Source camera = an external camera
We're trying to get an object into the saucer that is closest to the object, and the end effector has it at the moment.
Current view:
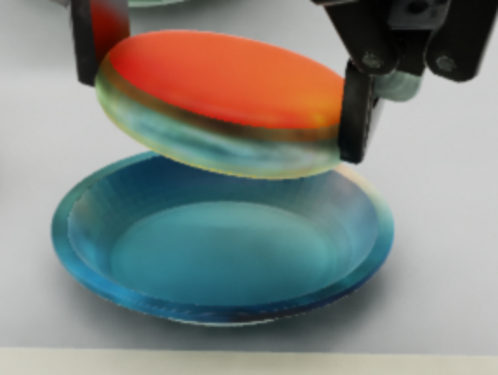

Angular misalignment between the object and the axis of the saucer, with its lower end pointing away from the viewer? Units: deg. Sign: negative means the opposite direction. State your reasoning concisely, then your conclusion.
If it were straight, the object would be seen about 61° from end-on
It's seen about 68° from end-on
Its top leans 68 - 61 = 7° away from the viewer, so its lower end points toward the viewer
Answer: -7

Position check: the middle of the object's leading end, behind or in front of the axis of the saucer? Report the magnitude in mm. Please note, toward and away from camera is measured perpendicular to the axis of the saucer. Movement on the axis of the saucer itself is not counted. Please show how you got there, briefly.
Lower end at (224, 132), saucer at (223, 220)
Gap along the axis ≈ 29.5 mm
Pushed straight in, it lands at (224, 220)
Its miss has a component of 0.2 px away from the viewer
Scale that way ≈ 1.84 px/mm
Offset = 0.2 / 1.84 = 0.1 mm
Answer: Behind, 0.1 mm

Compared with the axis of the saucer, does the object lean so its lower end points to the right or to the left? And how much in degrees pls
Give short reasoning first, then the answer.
Lower end at (224, 132)
10 mm back along its center line: (230, 99)
If it were straight, that would be at (224, 101)
The difference has a component of 6.4 px to the right
At about 3.61 px/mm, that's 6.4 / 3.61 = 1.8 mm
Its top leans asin(1.8 / 10) = 10° that way, so its lower end points to the left
Answer: Left, 10 degrees

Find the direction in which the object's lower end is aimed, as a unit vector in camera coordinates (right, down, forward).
[-0.22, 0.88, 0.42]

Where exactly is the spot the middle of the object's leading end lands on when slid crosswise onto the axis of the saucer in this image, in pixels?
(223, 132)

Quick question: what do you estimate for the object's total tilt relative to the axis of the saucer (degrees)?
12 degrees
